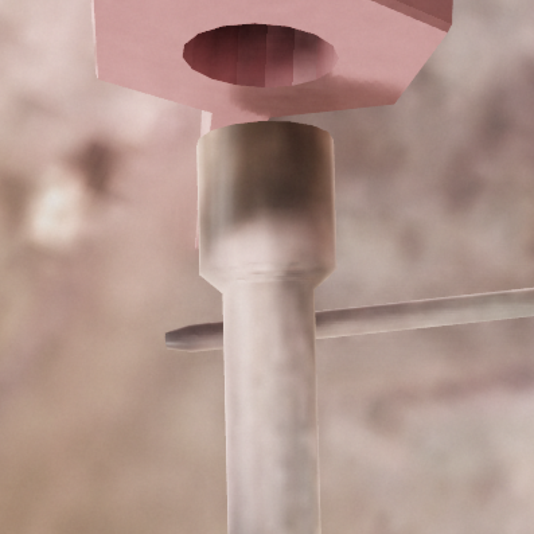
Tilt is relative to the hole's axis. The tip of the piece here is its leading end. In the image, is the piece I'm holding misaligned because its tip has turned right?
No
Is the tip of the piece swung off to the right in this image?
No.
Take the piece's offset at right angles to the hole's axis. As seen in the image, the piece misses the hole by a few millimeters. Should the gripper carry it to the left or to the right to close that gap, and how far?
To the left, 0.7 mm
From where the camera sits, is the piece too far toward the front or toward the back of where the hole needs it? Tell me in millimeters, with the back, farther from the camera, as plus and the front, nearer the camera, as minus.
+7.1 mm
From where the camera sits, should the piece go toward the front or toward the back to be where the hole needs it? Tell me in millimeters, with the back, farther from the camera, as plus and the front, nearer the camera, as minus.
-7.1 mm
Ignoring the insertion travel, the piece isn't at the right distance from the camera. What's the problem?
It's too far from the camera.
